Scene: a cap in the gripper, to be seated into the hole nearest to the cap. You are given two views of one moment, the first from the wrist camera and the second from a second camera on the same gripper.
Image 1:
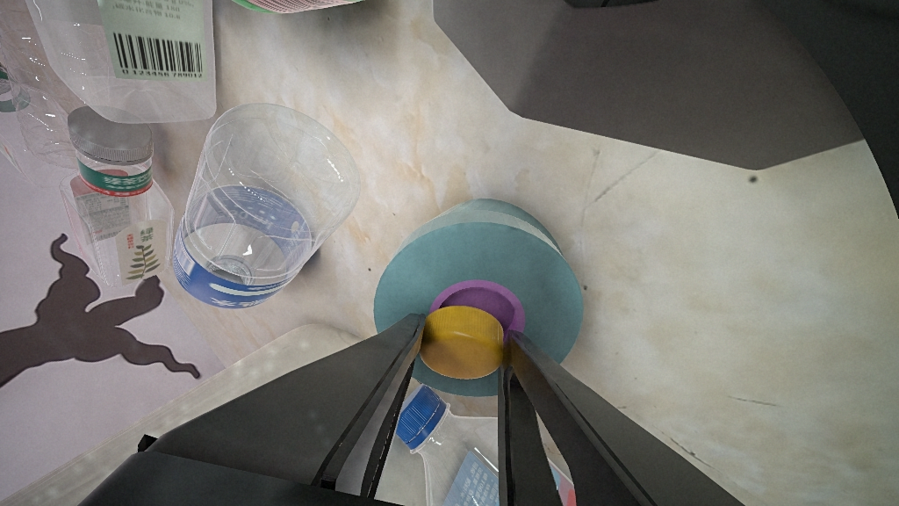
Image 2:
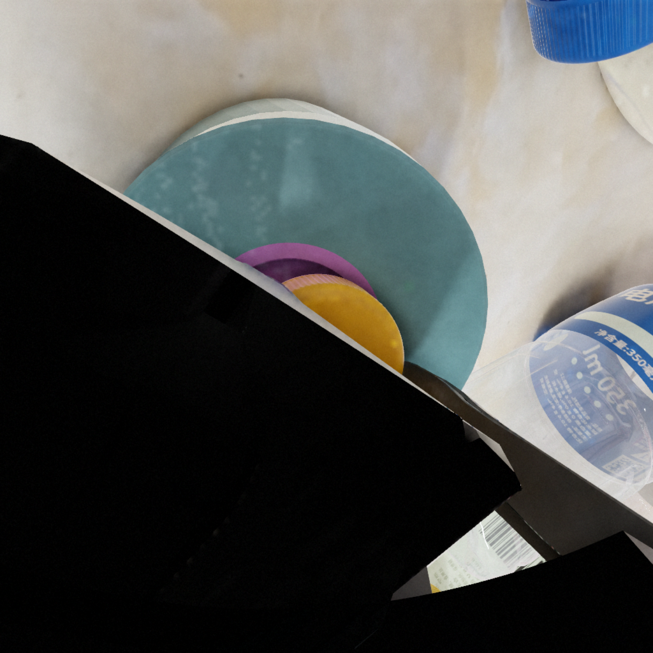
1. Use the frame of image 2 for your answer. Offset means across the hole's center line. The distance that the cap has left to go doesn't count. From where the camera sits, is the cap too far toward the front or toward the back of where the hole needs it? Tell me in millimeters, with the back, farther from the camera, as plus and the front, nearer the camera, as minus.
+1.4 mm

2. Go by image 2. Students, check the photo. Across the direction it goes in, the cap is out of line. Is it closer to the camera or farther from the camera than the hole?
Farther

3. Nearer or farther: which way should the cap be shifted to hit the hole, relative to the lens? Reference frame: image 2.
Nearer

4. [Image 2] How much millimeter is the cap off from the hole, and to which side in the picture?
5.1 mm to the right

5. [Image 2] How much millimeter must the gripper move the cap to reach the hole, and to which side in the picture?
5.1 mm to the left

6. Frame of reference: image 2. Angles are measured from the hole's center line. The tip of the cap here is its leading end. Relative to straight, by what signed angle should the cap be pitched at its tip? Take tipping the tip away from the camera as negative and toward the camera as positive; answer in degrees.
+14°

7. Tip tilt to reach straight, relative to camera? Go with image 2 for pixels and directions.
14° toward the camera.

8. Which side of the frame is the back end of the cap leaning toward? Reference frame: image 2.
Right
